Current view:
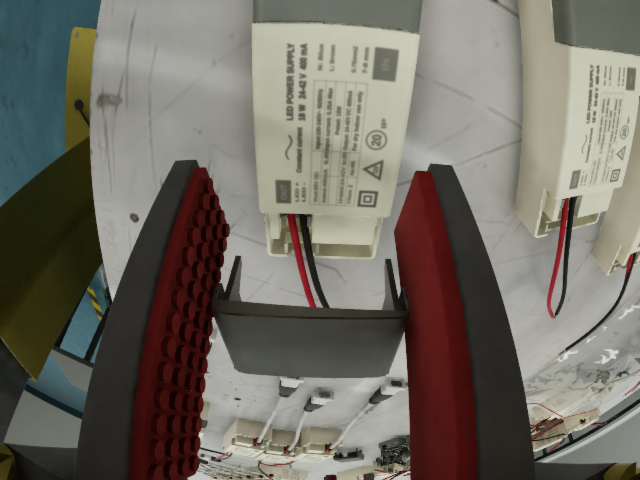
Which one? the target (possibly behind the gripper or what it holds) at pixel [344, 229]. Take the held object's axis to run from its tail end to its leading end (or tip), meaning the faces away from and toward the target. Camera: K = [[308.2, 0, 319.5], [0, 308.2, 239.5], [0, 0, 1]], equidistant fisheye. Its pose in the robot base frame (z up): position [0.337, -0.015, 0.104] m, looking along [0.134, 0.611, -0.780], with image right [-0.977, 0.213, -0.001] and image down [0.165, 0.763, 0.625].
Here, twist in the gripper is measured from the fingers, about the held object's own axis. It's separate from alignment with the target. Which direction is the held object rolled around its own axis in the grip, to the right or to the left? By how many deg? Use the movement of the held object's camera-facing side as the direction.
0°
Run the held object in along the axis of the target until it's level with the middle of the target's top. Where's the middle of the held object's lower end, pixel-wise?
[314, 227]
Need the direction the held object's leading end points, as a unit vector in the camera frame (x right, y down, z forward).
[0.02, -0.61, 0.79]
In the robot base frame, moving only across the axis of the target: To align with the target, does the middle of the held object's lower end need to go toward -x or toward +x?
-x
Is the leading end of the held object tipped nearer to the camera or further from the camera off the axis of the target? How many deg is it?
1° further
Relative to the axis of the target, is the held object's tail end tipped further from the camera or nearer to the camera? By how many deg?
1° nearer
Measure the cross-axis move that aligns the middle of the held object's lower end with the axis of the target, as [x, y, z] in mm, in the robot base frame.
[-9.0, 2.6, 0.0]
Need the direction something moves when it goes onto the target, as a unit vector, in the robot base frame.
[0.00, 0.00, -1.00]
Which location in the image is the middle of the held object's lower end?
[312, 290]
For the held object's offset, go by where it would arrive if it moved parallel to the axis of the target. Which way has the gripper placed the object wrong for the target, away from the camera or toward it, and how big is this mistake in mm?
Toward the camera, 1.1 mm.
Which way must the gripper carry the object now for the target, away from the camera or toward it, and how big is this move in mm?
Away from the camera, 1.1 mm.
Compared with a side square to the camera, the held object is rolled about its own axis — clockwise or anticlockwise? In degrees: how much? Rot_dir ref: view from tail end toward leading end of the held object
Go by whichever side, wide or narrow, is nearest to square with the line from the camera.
2° anticlockwise
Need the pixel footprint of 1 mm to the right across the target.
3.2
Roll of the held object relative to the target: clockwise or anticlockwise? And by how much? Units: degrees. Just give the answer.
1° anticlockwise
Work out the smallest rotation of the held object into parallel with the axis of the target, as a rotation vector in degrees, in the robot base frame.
[-1, -1, 0]
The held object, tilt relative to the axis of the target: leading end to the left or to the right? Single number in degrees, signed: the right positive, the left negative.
1
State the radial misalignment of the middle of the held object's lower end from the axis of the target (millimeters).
9.4
